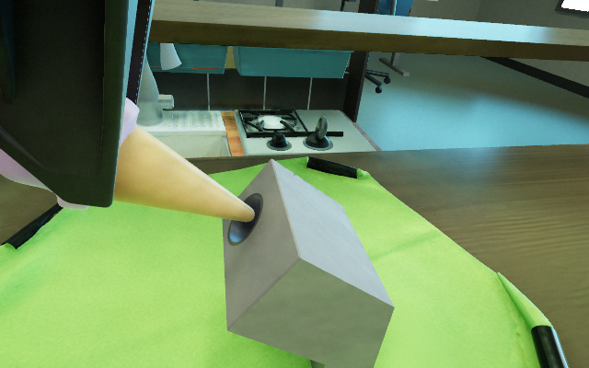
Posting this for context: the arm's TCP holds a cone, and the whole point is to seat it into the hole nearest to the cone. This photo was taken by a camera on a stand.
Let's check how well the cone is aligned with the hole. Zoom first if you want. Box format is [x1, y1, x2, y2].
[90, 50, 330, 290]
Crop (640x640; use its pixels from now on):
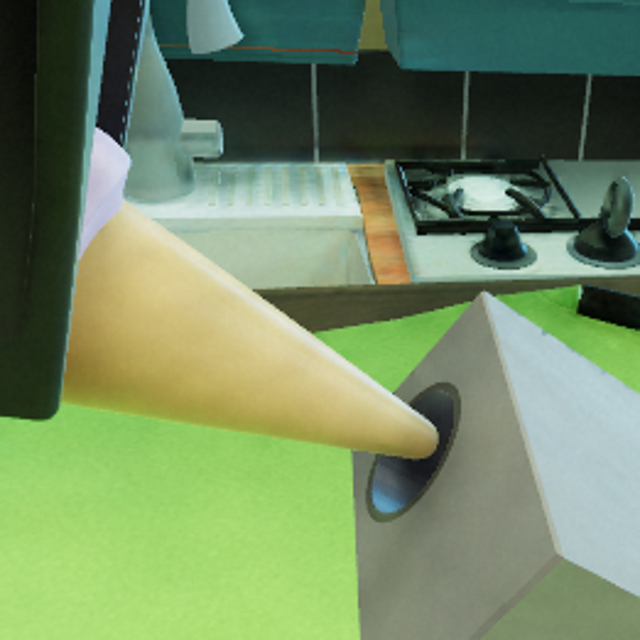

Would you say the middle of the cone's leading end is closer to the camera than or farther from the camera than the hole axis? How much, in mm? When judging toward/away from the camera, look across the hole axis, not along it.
11.2 mm closer

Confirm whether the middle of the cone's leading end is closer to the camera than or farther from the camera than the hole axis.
closer

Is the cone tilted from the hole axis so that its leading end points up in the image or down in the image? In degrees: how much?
5.5° up
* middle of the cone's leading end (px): (435, 445)
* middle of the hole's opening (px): (411, 450)
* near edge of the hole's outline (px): (438, 465)
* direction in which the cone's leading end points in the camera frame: [0.79, 0.39, 0.48]
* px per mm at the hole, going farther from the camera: 2.5
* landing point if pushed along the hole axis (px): (445, 451)
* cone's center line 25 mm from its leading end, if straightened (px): (297, 370)
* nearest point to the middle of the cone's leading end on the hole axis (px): (402, 445)
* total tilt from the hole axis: 5.5°
